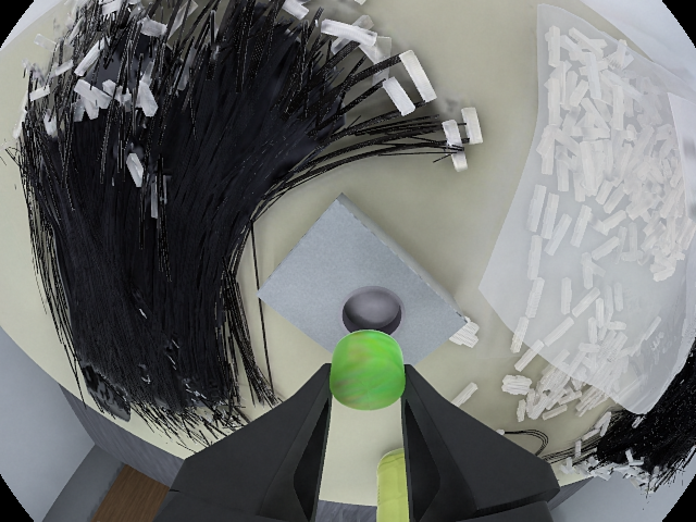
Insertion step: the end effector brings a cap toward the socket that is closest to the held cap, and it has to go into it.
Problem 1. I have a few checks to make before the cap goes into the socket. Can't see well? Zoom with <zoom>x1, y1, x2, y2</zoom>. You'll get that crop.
<zoom>290, 280, 440, 430</zoom>
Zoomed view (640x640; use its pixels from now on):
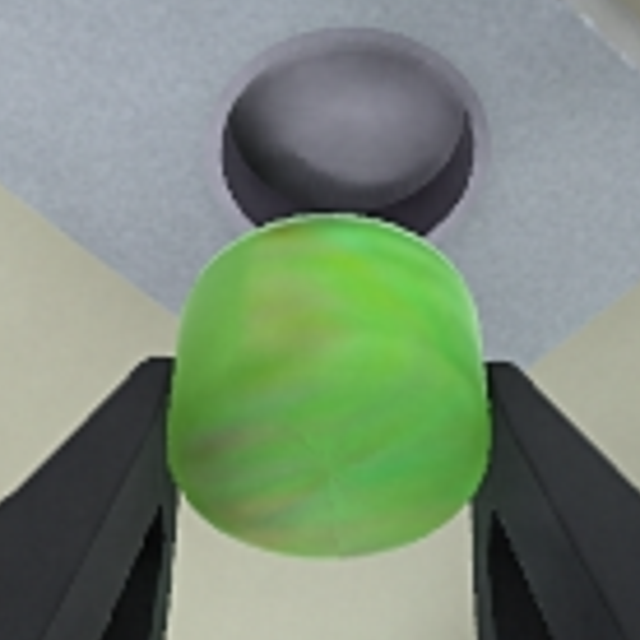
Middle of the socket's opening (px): (347, 156)
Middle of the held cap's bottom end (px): (328, 330)
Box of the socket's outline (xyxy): [221, 42, 475, 259]
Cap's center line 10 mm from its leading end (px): (328, 398)
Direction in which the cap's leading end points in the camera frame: [0.06, -0.36, 0.93]
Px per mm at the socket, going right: 8.1
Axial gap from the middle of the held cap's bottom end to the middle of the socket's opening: 31.5 mm
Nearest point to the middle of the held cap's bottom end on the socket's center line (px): (351, 315)
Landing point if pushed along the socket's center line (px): (329, 170)
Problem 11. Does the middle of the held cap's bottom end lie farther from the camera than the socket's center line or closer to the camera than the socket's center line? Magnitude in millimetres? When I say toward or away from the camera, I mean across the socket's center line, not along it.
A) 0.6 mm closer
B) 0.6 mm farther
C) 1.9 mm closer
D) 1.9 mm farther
D
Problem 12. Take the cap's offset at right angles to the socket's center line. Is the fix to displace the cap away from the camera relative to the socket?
No
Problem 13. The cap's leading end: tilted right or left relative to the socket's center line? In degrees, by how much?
0°
